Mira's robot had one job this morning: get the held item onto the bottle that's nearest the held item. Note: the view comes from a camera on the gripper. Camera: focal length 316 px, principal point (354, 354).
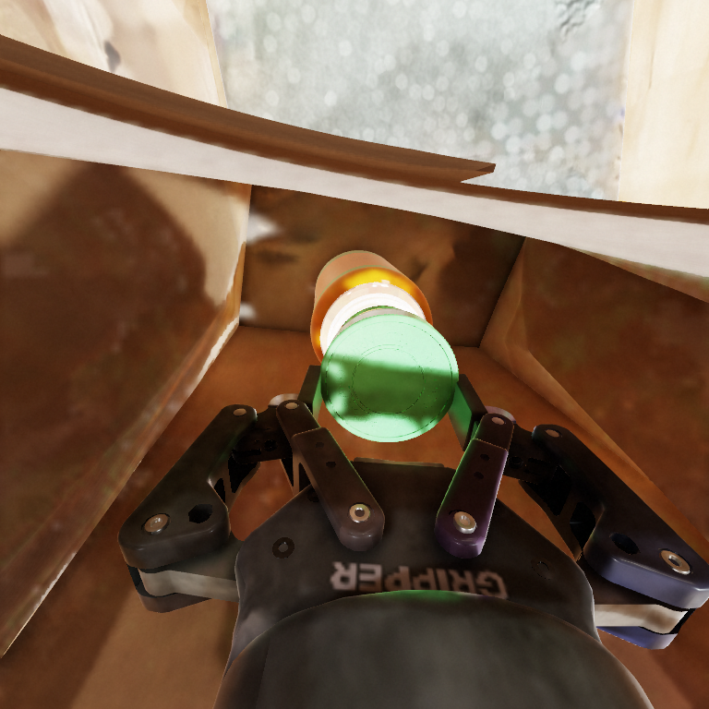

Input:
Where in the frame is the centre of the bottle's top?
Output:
(380, 354)
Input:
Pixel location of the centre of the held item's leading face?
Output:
(386, 369)
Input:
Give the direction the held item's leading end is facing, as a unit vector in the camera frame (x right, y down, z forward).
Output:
[0.04, -0.32, 0.95]
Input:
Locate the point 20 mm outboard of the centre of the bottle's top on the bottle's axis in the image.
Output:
(386, 368)
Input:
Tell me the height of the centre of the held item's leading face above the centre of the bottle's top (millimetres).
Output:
19.1
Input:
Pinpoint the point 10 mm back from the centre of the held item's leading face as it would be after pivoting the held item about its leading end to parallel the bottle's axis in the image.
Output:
(389, 377)
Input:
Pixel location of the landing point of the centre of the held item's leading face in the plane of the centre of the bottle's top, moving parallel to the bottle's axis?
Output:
(381, 355)
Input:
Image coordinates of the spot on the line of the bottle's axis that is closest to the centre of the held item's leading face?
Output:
(385, 368)
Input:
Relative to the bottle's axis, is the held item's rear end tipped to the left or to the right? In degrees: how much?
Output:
4° left
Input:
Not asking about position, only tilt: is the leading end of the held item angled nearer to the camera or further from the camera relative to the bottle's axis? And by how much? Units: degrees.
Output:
7° further
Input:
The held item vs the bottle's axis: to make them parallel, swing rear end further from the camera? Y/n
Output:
yes
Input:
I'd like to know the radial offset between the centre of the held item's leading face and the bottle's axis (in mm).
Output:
0.8
